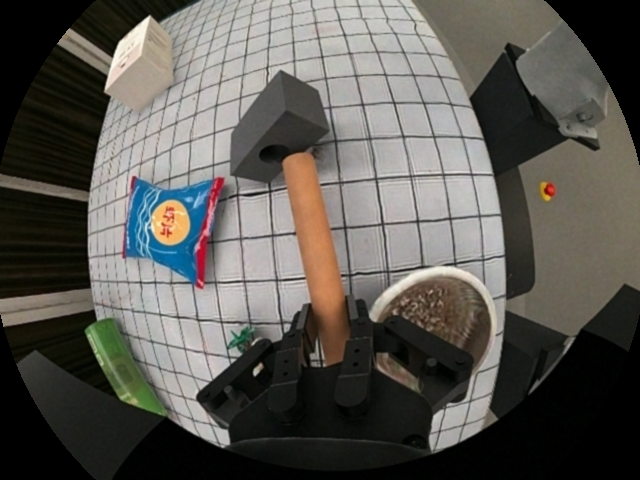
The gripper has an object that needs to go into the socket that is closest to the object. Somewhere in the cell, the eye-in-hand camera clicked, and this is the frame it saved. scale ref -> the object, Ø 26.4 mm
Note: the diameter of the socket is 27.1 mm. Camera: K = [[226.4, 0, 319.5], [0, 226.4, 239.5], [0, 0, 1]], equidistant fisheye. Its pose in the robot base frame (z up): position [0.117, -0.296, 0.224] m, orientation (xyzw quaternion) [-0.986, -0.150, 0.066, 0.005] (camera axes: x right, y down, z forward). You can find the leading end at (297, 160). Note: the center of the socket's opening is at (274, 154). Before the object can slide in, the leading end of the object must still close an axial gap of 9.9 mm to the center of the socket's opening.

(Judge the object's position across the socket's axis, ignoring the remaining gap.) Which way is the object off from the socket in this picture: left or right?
right
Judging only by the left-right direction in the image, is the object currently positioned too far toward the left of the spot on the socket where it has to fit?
No
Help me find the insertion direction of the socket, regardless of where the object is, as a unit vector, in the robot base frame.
[-0.48, 0.85, -0.20]
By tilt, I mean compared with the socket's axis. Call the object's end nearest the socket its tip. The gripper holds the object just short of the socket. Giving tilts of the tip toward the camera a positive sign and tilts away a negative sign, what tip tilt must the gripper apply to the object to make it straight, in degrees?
-8°
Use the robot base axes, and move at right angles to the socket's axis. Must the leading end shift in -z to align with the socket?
no
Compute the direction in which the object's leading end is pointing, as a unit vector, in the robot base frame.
[-0.50, 0.86, -0.04]
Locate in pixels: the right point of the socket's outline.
(290, 152)
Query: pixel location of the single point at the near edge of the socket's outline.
(272, 144)
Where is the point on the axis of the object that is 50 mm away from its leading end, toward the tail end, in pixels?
(310, 217)
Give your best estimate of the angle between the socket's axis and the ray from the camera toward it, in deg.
52°
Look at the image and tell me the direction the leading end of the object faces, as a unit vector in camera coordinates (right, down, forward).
[-0.22, -0.97, 0.10]
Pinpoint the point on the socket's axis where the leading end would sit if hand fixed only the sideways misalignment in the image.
(275, 163)
